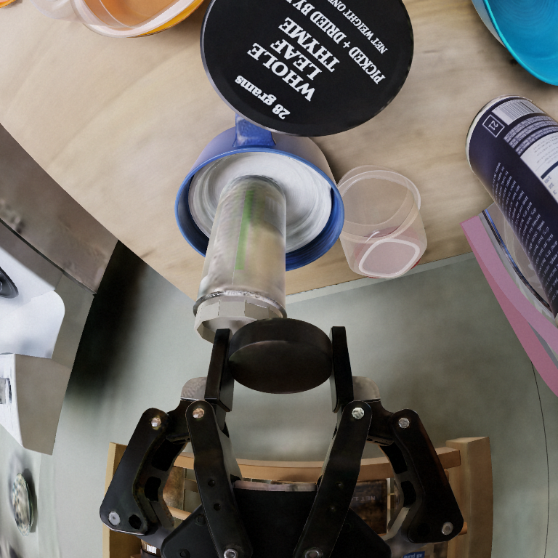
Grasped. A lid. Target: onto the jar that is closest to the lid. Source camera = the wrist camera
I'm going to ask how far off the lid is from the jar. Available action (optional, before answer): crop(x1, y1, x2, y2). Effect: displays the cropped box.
crop(180, 220, 430, 470)
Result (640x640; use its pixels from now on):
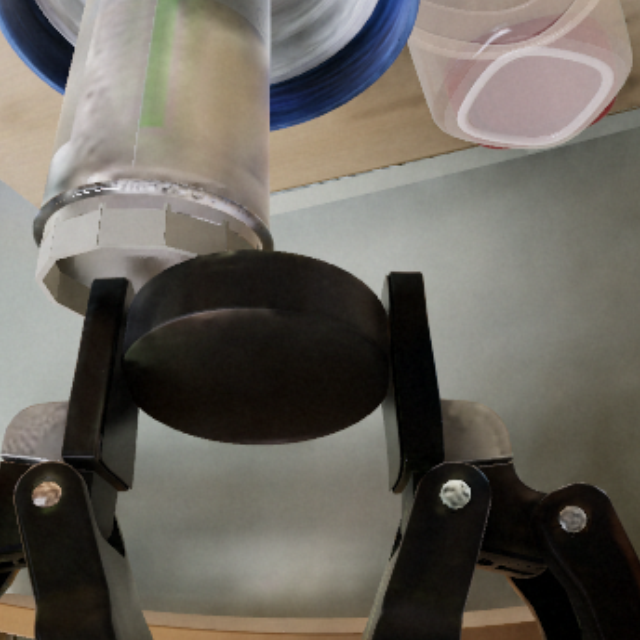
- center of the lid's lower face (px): (257, 334)
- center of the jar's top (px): (147, 295)
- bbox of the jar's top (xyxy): [37, 244, 260, 333]
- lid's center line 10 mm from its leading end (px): (256, 378)
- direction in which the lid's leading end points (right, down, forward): [0.02, -0.65, 0.76]
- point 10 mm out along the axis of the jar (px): (143, 343)
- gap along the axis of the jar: 6.5 mm
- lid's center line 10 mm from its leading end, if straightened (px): (257, 384)
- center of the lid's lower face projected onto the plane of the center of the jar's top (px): (257, 303)
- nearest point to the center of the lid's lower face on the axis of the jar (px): (144, 326)
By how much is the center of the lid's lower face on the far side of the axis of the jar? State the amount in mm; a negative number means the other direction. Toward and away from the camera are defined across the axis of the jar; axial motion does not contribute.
1.3
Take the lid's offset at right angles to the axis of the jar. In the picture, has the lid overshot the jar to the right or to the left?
It has overshot to the right.
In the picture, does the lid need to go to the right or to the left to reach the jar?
It needs to go to the left.
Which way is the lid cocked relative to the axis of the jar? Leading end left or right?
right
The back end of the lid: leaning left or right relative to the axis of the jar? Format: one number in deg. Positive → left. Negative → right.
1.7
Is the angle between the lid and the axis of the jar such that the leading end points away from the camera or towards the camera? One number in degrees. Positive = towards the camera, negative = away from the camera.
-14.5
